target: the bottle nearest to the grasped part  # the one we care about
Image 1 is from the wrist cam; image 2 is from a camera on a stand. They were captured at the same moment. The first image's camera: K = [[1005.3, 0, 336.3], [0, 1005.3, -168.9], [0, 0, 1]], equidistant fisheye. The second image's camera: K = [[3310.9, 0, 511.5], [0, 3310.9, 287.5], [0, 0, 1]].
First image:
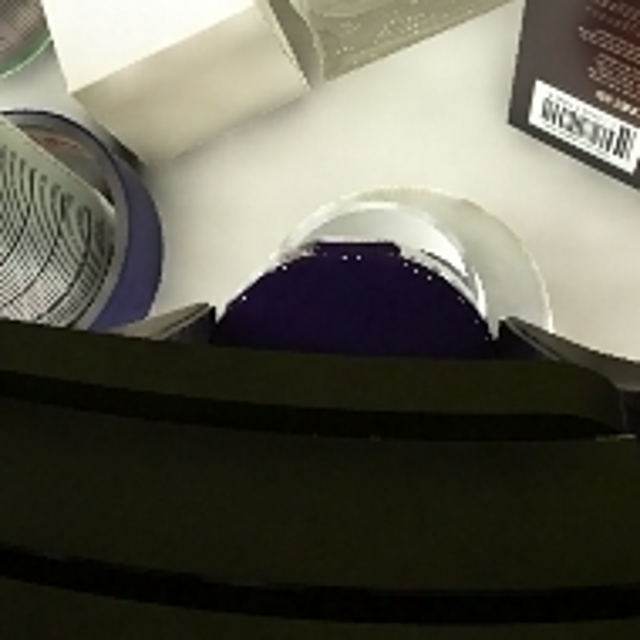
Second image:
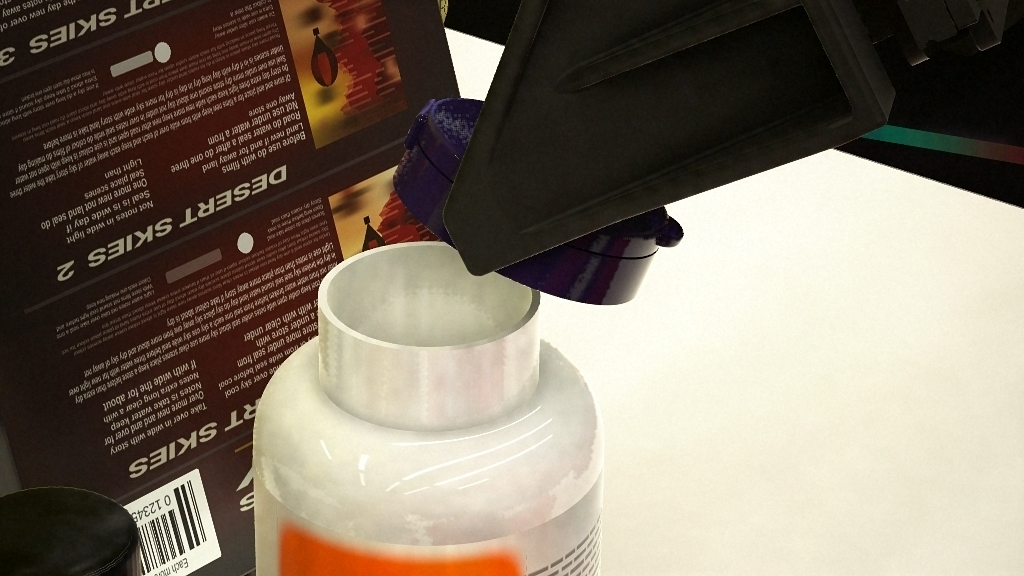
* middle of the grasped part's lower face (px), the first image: [352, 372]
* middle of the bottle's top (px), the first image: [370, 301]
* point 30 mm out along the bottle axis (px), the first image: [332, 263]
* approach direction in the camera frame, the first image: [0.22, 0.61, 0.76]
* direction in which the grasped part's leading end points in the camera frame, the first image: [0.03, 0.27, 0.96]
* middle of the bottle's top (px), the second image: [429, 294]
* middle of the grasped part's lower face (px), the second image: [516, 233]
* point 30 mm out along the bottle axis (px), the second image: [429, 143]
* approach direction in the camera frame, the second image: [-0.02, 0.87, 0.49]
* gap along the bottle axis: 14 mm
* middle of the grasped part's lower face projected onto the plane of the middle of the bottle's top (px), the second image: [514, 302]
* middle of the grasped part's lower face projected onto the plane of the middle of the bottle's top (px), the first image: [368, 382]

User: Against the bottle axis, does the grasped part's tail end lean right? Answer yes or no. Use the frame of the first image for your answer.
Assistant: yes

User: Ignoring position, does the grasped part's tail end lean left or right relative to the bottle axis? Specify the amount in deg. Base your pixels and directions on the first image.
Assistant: right, 10°

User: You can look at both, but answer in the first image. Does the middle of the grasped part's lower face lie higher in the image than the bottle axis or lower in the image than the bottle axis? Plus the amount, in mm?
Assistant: lower, 15 mm

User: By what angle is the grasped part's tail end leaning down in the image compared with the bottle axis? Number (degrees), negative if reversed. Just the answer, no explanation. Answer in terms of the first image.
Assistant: +23

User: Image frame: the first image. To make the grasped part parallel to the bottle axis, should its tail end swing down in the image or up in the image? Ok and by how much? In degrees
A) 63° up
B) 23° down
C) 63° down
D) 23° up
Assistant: D

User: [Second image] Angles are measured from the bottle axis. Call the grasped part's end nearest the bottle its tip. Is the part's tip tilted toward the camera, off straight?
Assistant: Yes.

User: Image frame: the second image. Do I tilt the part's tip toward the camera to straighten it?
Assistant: No.

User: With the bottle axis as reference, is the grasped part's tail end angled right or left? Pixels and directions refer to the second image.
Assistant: right

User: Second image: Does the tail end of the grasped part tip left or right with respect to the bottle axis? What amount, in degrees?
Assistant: right, 24°
